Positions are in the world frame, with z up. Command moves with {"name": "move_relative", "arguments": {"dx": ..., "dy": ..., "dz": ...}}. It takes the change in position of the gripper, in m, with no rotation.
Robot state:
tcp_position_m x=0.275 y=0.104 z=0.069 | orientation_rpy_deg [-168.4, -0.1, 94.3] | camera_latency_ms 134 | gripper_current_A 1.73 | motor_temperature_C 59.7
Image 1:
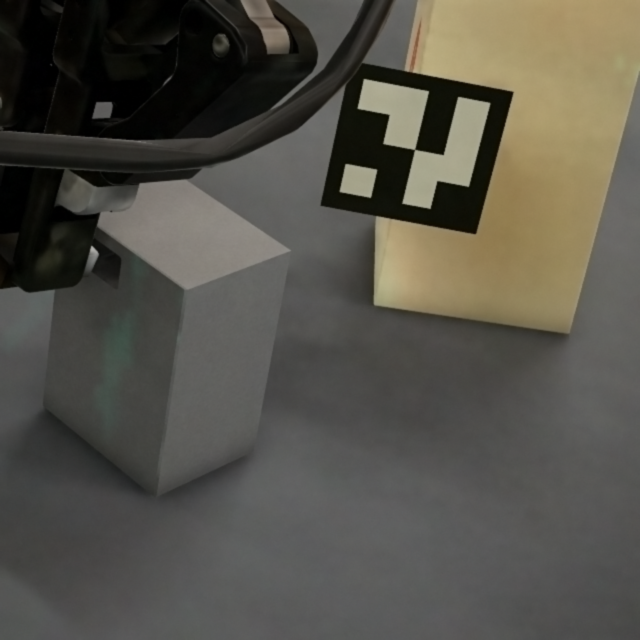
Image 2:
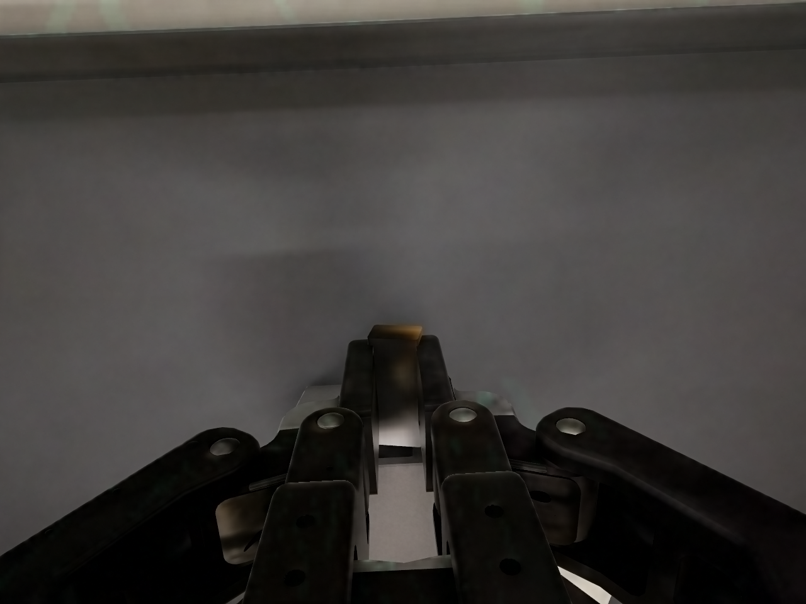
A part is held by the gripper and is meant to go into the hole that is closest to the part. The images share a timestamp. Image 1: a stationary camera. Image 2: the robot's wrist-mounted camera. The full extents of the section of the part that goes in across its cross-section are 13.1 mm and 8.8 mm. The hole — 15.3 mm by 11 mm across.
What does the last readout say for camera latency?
134 ms
